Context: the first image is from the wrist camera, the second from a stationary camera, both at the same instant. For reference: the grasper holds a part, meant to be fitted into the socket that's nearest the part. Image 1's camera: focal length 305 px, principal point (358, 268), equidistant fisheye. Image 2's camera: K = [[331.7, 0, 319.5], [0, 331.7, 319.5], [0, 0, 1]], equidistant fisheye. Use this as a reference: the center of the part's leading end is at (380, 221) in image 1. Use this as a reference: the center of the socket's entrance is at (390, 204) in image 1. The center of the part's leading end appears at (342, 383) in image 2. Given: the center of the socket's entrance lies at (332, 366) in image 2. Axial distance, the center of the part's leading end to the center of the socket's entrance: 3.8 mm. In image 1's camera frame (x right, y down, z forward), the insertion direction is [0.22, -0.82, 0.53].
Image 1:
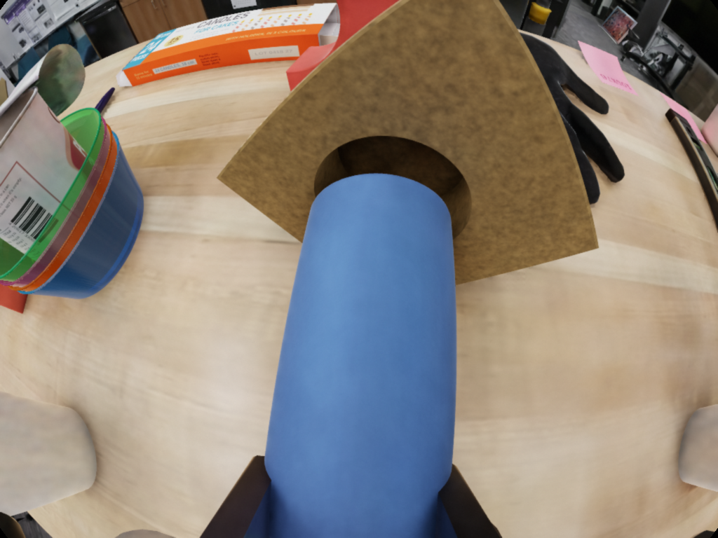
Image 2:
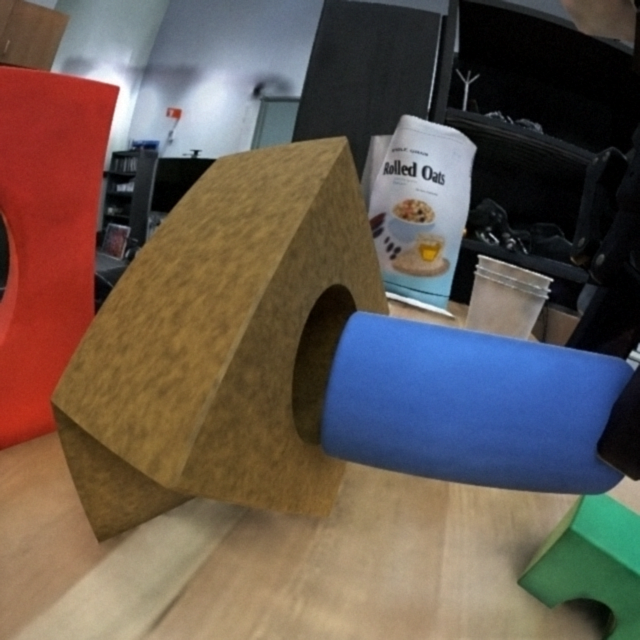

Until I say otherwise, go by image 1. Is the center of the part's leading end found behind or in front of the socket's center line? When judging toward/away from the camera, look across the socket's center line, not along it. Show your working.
Image 1: leading end at (380, 221), socket at (390, 204)
Image 2: leading end at (342, 383), socket at (332, 366)
Let g be the gap along the axis, d the offset away from image 1's camera, and s the offset to the right in image 1
s ≈ -1.7 mm
In image 1 it looks 5.2 mm out along the axis: 0.71 g + 0.71 d + 0.01 s = 5.2
In image 2 it looks 3.9 mm across the axis (down is positive): 0.95 d - 0.32 s = 3.9
Solving: g = 3.8 mm, d = 3.5 mm
Answer: behind

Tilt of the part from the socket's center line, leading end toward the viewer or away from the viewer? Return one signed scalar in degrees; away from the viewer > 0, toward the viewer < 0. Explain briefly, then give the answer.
If it were straight, the part would be seen about 48° from end-on
It's seen about 53° from end-on
Its rear end leans 53 - 48 = 5° away from the viewer, so its leading end points toward the viewer
Answer: -5

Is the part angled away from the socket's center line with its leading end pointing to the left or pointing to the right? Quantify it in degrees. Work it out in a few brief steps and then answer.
Leading end at (380, 221)
50 mm back along its center line: (363, 416)
If it were straight, that would be at (331, 410)
The difference has a component of 32.6 px to the right
At about 4.88 px/mm, that's 32.6 / 4.88 = 6.7 mm
Its rear end leans asin(6.7 / 50) = 8° that way, so its leading end points to the left
Answer: 8° left
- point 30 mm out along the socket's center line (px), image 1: (368, 301)
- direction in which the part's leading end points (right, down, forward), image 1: [0.10, -0.88, 0.46]
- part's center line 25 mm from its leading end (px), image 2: (437, 402)
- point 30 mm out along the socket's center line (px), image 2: (446, 384)
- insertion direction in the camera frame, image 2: [-0.91, -0.11, 0.41]
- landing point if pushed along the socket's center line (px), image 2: (329, 381)
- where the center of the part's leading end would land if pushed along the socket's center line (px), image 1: (382, 211)

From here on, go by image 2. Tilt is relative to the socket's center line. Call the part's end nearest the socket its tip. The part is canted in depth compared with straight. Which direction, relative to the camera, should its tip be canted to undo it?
Away from the camera
